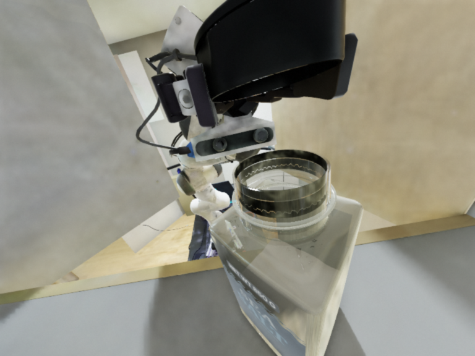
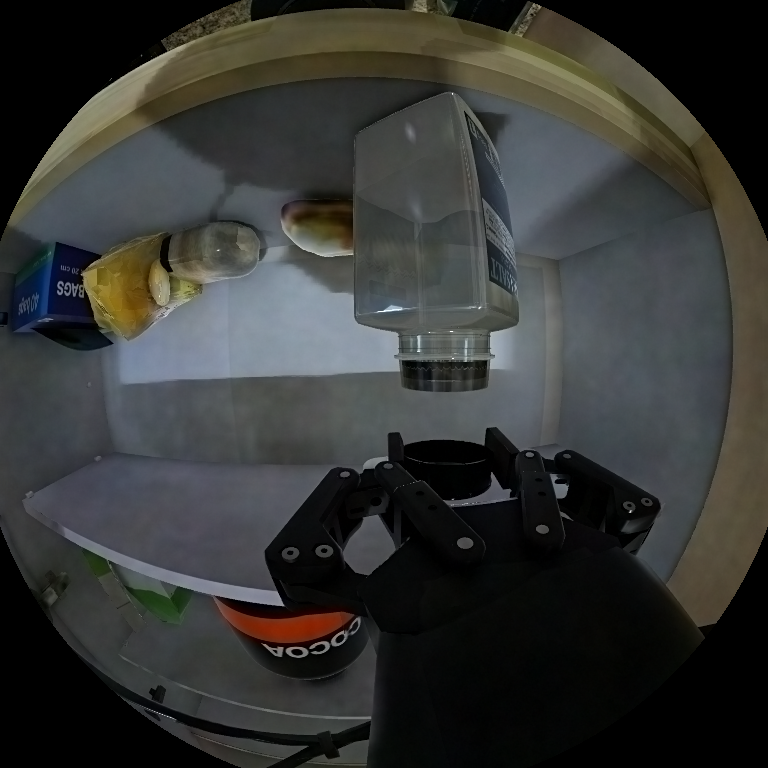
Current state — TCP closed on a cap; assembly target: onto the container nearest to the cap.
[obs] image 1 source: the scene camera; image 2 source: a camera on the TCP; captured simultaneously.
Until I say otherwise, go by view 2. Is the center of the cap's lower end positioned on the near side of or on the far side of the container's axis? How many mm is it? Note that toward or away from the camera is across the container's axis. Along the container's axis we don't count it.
4.6 mm to the near side
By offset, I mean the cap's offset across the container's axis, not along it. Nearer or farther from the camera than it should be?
nearer
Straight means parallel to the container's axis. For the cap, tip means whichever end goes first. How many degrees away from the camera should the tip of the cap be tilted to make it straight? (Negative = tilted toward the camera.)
-5.6°
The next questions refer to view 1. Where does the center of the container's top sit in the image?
(276, 165)
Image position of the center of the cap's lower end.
(268, 86)
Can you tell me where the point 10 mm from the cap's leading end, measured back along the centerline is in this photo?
(264, 59)
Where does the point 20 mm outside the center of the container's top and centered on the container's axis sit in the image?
(273, 126)
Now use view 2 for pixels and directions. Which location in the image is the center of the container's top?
(444, 385)
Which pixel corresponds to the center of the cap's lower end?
(446, 450)
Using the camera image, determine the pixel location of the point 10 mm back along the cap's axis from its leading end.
(445, 466)
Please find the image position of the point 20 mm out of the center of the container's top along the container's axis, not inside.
(444, 420)
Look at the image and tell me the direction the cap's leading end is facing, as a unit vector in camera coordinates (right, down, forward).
[0.00, -1.00, -0.04]
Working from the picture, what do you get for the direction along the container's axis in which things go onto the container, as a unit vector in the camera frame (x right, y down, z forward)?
[-0.02, -0.99, -0.13]
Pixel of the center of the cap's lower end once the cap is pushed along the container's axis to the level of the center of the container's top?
(448, 386)
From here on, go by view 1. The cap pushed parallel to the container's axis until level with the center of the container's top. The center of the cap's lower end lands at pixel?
(275, 161)
